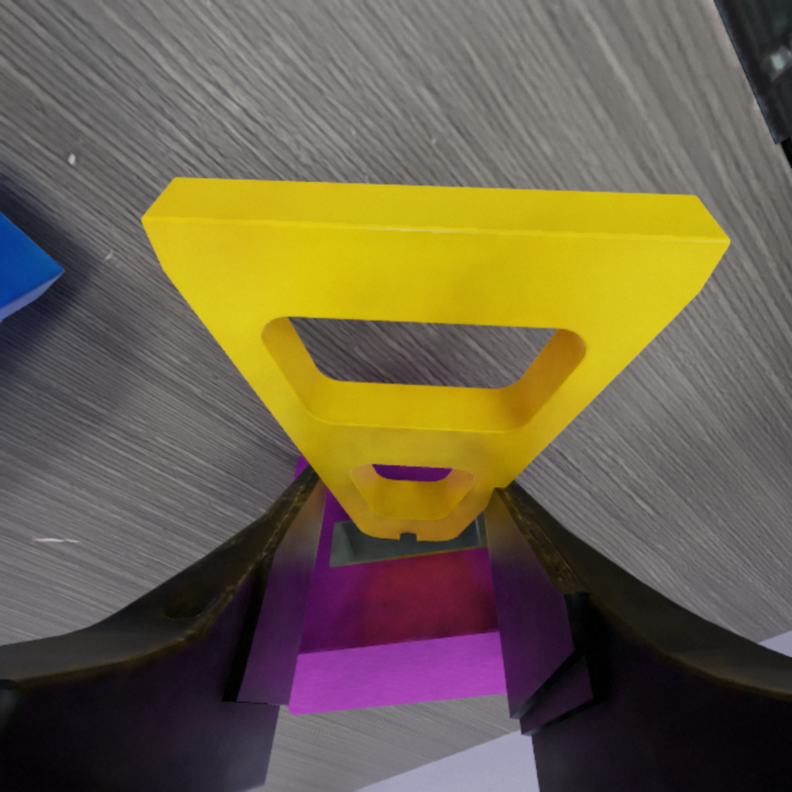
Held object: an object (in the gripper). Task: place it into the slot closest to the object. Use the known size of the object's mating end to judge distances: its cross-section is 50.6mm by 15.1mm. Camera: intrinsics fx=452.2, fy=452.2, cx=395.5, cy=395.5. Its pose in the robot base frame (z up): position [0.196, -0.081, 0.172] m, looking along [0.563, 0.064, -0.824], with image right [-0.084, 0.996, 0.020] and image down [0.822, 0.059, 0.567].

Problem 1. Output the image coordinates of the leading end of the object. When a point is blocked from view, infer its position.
(408, 521)
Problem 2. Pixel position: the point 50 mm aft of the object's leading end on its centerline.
(413, 448)
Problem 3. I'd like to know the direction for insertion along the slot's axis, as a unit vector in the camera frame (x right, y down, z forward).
[0.18, 0.81, 0.56]
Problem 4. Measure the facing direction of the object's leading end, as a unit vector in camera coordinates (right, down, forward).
[-0.01, 0.64, 0.77]
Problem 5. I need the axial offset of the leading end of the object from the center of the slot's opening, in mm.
7.1 mm
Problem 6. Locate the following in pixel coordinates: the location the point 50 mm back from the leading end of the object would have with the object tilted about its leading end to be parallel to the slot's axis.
(383, 419)
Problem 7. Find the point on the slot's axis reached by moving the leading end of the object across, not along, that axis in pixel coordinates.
(405, 521)
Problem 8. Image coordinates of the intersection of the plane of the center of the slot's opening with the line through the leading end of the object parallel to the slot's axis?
(411, 533)
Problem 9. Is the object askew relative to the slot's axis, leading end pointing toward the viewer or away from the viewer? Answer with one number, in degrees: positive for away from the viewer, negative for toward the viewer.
17
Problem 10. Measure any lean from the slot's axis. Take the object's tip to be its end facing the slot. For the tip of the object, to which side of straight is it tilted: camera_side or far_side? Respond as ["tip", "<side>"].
["tip", "far_side"]
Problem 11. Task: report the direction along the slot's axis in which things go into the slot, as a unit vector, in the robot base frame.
[0.96, 0.26, 0.00]
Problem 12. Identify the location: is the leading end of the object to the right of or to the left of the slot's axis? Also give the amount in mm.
right, 1.4 mm
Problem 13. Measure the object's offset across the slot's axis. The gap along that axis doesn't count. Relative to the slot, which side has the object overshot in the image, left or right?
Right
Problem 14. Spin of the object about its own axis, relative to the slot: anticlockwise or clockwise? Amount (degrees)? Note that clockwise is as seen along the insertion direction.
clockwise, 6°
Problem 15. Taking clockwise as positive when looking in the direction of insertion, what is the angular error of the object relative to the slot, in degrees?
6°
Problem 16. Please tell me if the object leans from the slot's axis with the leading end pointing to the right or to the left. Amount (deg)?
left, 8°
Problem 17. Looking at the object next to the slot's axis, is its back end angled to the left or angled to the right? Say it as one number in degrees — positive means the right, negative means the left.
8
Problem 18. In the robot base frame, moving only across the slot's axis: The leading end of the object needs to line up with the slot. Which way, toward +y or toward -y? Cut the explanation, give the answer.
-y
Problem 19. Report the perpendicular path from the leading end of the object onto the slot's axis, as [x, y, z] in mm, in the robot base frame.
[0.4, -1.4, -0.2]
